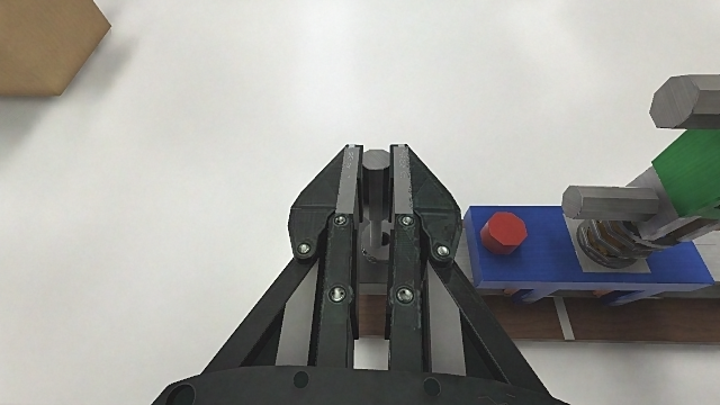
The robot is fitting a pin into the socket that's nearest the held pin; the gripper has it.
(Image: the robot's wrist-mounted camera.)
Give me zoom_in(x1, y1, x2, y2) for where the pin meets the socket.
zoom_in(330, 190, 450, 310)
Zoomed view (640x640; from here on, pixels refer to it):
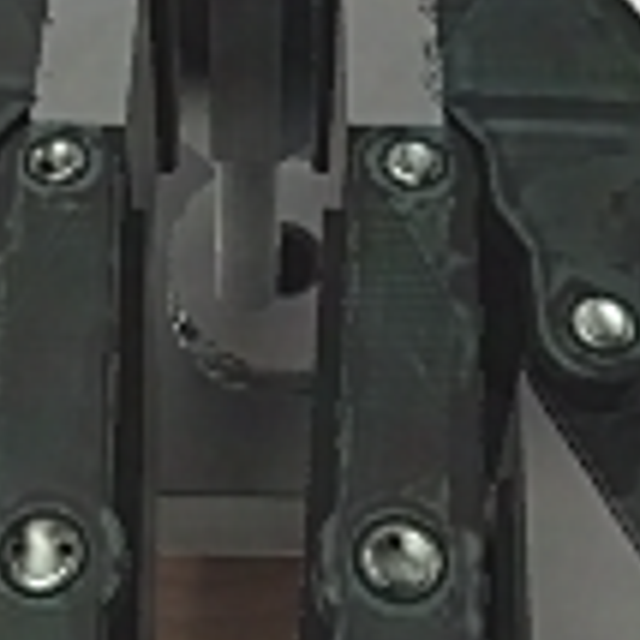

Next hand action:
Tilt the pin's upper end 17° nearer to the camera, pivoting on its bottom. Shift the pin 3 mm to the right and 6 mm further from the camera. Then push it straight in.
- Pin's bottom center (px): [246, 294]
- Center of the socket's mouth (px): [283, 259]
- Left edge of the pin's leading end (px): [216, 293]
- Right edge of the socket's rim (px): [318, 262]
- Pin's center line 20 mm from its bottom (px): [247, 155]
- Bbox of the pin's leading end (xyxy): [216, 271, 276, 318]
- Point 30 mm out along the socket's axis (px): [294, 123]
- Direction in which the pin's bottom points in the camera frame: [0.03, 0.73, 0.68]
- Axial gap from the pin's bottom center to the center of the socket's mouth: 4 mm
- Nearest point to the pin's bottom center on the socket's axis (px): [284, 246]
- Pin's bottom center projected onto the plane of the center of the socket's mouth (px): [246, 307]
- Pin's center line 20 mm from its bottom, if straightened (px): [249, 209]
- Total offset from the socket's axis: 7 mm
